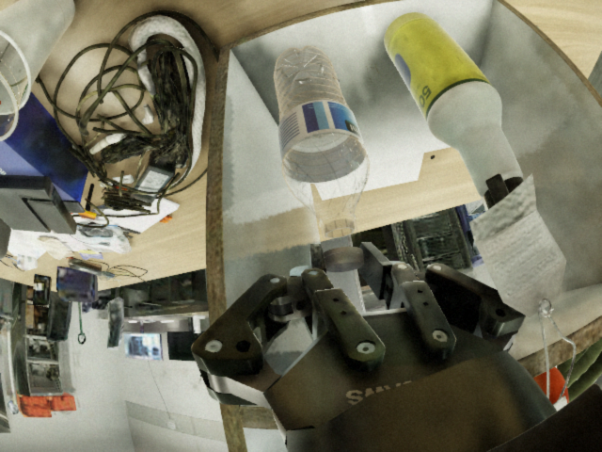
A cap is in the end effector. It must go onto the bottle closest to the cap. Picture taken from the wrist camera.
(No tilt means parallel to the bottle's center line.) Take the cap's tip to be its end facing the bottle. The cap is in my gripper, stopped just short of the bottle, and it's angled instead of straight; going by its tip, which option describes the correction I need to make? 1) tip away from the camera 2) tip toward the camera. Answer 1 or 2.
2
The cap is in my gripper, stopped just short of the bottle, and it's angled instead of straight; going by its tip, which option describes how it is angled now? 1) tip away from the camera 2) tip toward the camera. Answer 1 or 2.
1
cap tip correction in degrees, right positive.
-3.7
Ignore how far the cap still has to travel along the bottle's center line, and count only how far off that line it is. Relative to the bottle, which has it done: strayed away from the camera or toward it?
toward
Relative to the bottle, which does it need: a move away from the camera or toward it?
away
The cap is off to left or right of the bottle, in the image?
Left
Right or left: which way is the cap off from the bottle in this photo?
It's off to the left.
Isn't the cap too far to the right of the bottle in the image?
No
